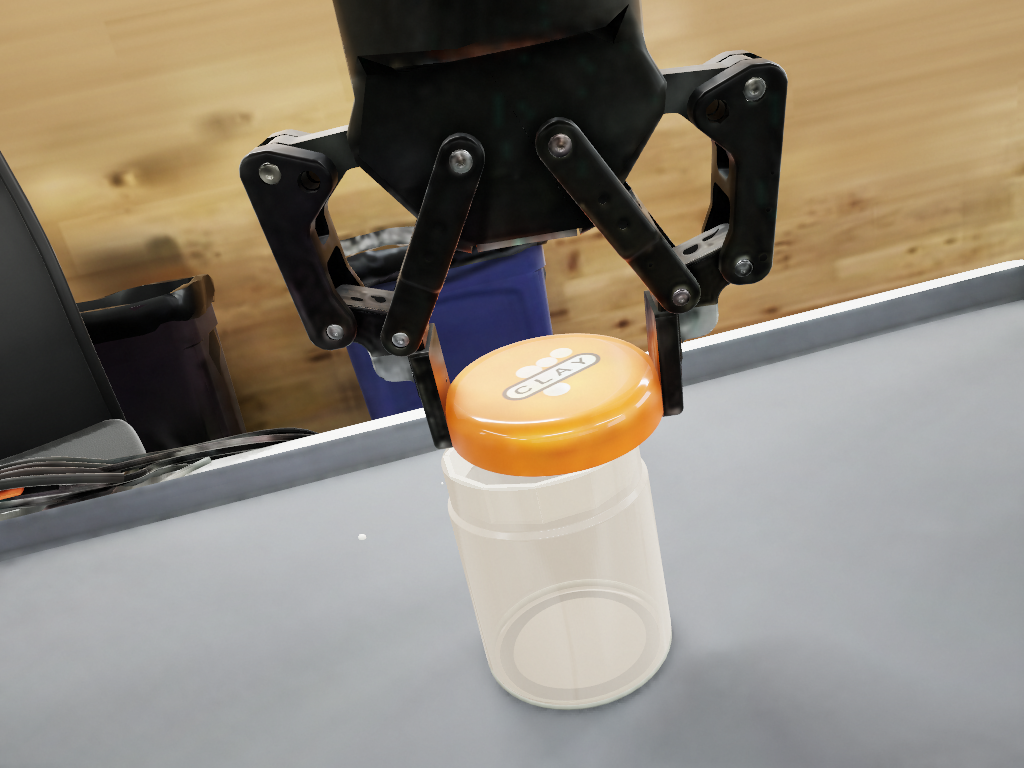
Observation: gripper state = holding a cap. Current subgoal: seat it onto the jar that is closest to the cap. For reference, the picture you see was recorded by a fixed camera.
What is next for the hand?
Tilt the cap's top 8° further from the camera, pivoting on its leading end. Move the cap 7.9 mm to the left. Then slide it straight on.
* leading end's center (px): [554, 415]
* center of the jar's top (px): [536, 440]
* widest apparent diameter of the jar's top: 189 px
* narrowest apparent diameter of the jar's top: 78 px
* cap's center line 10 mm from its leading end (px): [550, 389]
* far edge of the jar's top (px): [530, 406]
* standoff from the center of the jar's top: 7.4 mm
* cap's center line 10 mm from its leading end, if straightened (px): [549, 387]
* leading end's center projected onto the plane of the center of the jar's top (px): [558, 434]
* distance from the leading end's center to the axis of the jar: 7.9 mm
